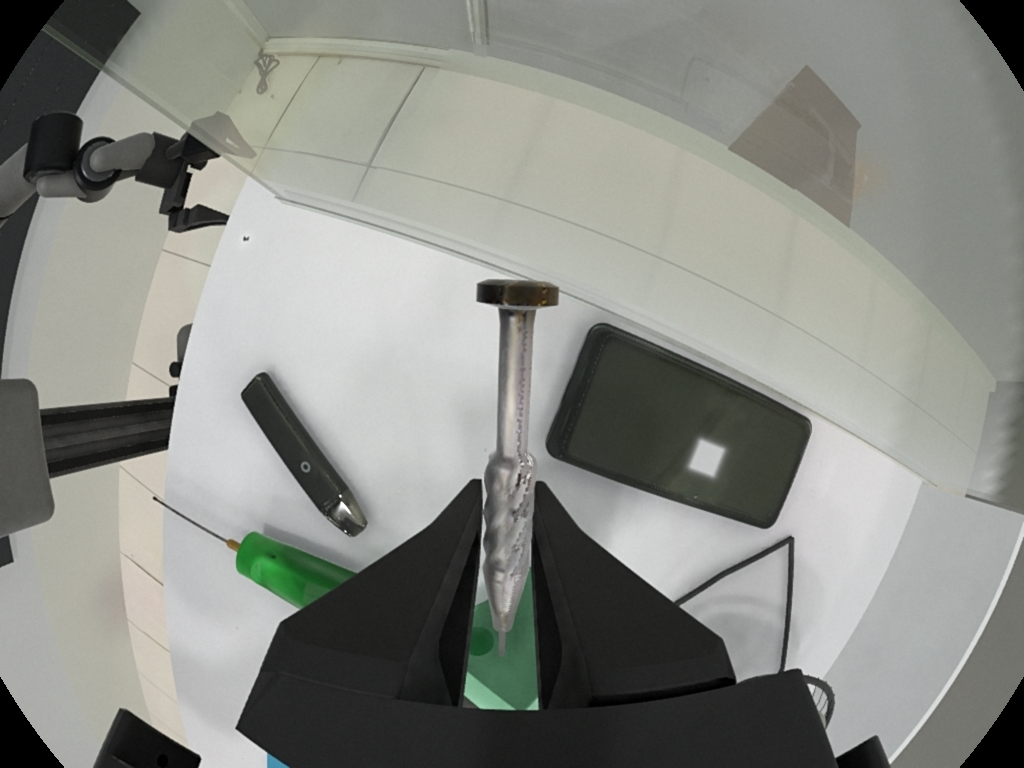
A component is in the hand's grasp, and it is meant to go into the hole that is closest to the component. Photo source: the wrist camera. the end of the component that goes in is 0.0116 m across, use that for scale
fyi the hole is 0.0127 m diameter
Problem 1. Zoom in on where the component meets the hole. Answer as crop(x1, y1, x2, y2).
crop(430, 570, 570, 710)
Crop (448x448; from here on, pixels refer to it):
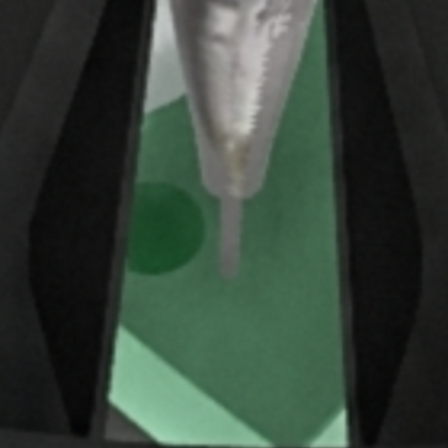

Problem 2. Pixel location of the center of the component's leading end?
[228, 271]

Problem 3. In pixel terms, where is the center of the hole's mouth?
[151, 227]

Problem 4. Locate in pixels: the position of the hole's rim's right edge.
[205, 225]

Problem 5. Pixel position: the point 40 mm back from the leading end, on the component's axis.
[238, 36]

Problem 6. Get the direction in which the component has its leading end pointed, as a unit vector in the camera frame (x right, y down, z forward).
[-0.04, 0.96, 0.28]

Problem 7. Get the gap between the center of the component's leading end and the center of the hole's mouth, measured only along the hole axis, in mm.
1.1 mm

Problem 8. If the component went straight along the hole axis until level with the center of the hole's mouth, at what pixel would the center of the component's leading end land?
[228, 274]

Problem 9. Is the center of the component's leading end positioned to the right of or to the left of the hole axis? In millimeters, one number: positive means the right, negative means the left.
+8.6

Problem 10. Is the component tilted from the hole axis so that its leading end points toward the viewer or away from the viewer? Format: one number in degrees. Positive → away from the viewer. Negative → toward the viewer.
-15

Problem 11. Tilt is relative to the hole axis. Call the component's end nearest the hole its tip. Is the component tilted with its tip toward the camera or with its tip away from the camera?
It's tilted 15° with its tip toward the camera.

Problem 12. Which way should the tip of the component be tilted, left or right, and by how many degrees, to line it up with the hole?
Right, 2 degrees

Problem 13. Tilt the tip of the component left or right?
Right

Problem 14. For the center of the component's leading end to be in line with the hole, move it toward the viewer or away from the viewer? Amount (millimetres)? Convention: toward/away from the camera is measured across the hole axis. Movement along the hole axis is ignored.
Away, 6.8 mm

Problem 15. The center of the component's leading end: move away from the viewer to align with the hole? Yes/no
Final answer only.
Yes

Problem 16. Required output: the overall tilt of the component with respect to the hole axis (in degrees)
16 degrees
